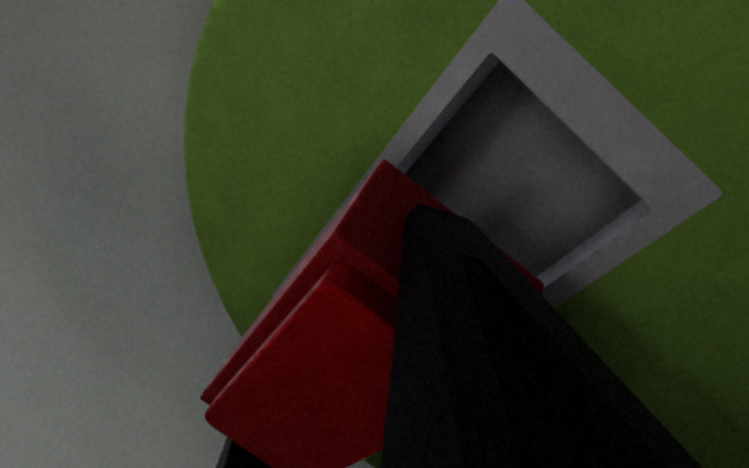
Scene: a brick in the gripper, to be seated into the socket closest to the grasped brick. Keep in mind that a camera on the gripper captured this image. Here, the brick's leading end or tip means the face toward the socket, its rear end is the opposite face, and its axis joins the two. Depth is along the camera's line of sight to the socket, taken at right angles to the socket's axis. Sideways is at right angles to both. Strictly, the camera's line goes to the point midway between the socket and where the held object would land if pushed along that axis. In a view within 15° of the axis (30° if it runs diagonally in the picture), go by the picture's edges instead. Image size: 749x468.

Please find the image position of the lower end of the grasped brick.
x=362, y=315
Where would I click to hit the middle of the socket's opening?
x=432, y=259
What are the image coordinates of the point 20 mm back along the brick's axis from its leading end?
x=320, y=394
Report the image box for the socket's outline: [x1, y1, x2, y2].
[295, 51, 653, 394]
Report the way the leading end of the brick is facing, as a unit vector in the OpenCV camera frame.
[0.40, -0.67, 0.63]
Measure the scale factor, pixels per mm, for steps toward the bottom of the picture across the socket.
5.4
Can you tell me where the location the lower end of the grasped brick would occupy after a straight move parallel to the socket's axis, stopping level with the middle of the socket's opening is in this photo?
x=380, y=298
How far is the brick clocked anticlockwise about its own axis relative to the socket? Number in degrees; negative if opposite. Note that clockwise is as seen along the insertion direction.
-1
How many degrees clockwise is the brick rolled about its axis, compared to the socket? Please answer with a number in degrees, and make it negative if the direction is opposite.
1
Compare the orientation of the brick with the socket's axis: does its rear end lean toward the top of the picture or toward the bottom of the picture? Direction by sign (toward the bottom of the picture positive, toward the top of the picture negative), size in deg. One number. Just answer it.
14
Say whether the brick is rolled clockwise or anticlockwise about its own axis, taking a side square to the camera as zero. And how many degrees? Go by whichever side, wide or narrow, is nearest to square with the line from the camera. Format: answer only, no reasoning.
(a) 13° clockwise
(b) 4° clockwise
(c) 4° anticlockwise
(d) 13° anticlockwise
a
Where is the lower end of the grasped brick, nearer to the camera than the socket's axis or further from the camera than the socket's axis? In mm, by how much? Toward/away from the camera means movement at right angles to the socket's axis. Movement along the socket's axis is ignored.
Further, 15 mm
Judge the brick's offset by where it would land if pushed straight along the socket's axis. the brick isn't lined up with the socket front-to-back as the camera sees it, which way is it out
back, away from the camera
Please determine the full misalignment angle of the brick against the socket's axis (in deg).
15°
